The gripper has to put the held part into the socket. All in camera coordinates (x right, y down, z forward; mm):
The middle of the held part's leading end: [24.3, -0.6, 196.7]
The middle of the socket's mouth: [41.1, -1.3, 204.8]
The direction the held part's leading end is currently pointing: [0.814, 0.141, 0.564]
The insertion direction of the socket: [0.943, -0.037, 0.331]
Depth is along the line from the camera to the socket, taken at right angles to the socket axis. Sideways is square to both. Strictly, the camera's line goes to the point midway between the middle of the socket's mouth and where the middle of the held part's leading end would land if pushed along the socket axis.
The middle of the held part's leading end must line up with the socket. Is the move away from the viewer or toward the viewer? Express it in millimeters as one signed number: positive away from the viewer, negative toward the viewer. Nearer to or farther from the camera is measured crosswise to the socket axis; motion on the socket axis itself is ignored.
2.1
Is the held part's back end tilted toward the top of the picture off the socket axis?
yes
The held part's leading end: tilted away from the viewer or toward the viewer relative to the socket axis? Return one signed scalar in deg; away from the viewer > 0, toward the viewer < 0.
15.6
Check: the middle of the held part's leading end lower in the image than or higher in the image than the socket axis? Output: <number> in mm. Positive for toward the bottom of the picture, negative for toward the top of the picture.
0.1
